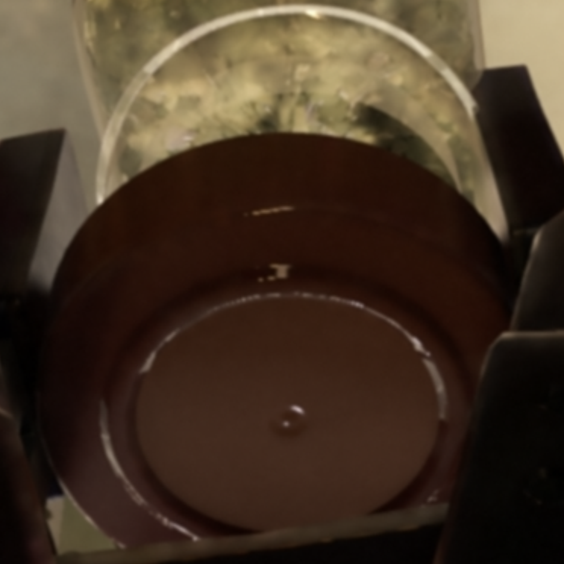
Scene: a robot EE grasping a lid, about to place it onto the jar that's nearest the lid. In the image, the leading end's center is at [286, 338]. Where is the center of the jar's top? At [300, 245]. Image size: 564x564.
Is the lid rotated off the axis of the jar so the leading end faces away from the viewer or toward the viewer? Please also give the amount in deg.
2 degrees toward

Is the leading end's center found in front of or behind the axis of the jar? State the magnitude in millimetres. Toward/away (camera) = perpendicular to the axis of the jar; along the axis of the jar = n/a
7.3 mm behind
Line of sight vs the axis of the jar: 30 degrees
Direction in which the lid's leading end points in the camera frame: [-0.06, -0.59, 0.80]
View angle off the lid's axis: 36 degrees
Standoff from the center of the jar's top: 5.0 mm
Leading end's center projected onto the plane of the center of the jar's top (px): [286, 310]
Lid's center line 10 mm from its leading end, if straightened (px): [287, 400]
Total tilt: 2 degrees
